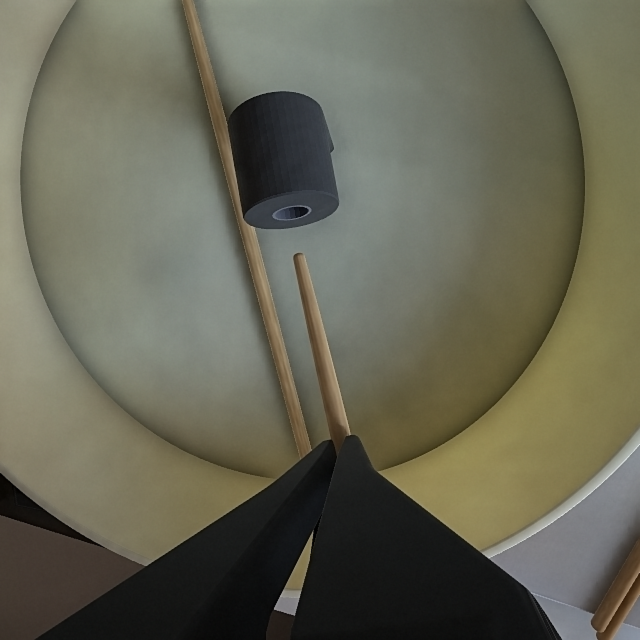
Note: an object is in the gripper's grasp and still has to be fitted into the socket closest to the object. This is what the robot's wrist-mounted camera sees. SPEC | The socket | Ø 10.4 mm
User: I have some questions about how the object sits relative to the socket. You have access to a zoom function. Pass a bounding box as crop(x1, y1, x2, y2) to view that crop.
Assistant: crop(200, 170, 390, 360)
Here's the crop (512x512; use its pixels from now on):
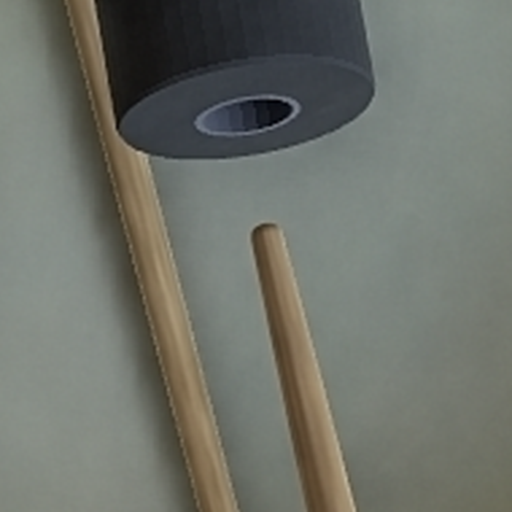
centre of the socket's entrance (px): (248, 116)
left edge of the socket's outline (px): (202, 124)
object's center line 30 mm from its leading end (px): (324, 483)
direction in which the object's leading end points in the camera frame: [-0.23, -0.97, 0.09]
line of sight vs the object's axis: 74°
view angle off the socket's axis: 71°
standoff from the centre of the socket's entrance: 12.5 mm
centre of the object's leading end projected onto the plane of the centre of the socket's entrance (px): (244, 117)

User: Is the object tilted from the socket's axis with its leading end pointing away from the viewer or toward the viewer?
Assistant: away

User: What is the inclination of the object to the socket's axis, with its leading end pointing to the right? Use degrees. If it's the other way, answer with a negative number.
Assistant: -3
